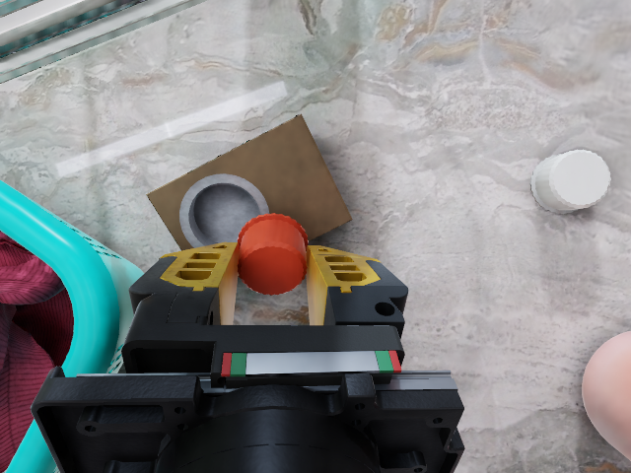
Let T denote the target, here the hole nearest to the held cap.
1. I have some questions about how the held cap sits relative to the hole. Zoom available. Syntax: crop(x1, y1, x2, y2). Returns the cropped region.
crop(130, 90, 390, 350)
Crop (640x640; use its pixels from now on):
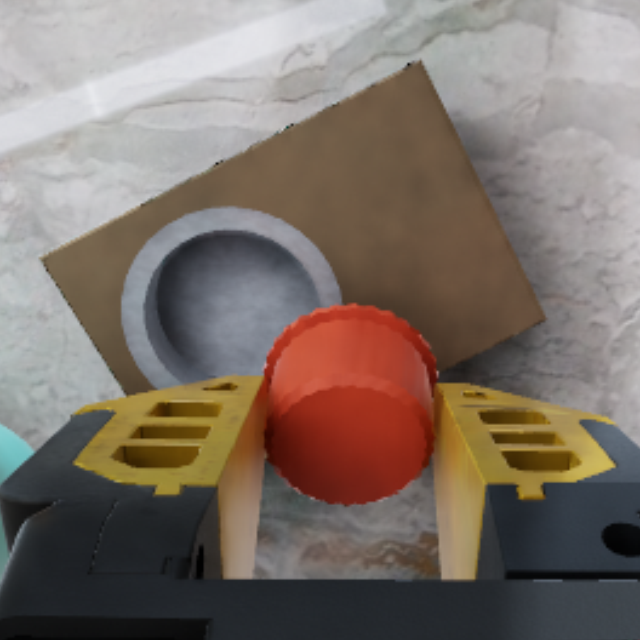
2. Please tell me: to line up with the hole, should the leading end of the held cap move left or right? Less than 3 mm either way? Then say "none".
Left
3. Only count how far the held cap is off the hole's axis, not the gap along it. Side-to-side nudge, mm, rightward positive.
-25 mm
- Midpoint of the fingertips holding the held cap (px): (351, 391)
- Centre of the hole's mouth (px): (233, 316)
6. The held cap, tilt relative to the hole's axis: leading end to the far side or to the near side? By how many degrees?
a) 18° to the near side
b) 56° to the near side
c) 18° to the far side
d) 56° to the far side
a
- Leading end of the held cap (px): (351, 377)
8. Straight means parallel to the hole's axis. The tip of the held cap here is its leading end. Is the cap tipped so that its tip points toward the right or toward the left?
Its tip points toward the left.
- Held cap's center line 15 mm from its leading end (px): (350, 426)
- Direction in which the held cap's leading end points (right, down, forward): [-0.07, -0.57, 0.82]
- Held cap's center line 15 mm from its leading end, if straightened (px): (349, 402)
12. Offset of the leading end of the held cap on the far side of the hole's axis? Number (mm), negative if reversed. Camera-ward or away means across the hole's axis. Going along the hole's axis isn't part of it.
1
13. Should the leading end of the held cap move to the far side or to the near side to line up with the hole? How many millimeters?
1 mm to the near side
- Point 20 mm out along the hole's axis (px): (219, 342)
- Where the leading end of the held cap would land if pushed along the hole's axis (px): (352, 352)
